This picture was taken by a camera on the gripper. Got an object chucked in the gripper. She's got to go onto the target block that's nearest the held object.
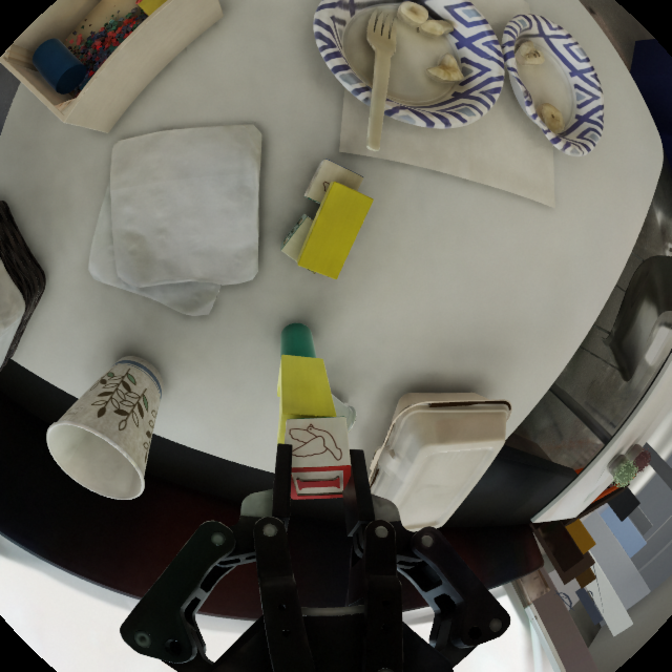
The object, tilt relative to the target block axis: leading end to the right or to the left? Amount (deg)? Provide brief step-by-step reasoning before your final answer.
Leading end at (317, 436)
20 mm back along its center line: (318, 467)
If it were straight, that would be at (322, 465)
The difference has a component of 4.7 px to the left
At about 2.07 px/mm, that's 4.7 / 2.07 = 2.3 mm
Its tail end leans asin(2.3 / 20) = 7° that way, so its leading end points to the right
Answer: Right, 7°
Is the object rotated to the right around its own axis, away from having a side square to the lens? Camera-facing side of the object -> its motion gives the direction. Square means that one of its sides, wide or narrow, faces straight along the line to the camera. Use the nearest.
No
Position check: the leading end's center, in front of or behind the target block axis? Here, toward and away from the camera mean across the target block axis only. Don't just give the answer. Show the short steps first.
Leading end at (317, 436), target block at (306, 435)
Gap along the axis ≈ 5.1 mm
Pushed straight on, it lands at (316, 429)
Its miss has a component of 3.7 px toward the viewer
Scale that way ≈ 1.27 px/mm
Offset = 3.7 / 1.27 = 2.9 mm
Answer: In front
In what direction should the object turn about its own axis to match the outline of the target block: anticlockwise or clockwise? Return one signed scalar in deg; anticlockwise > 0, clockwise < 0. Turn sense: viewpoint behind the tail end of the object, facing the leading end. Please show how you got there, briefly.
Across its leading end, its midline runs from (290, 437) to (346, 434)
Matched to the target block, that would run from (289, 433) to (345, 439)
So it's rolled about 14° anticlockwise
Answer: -14
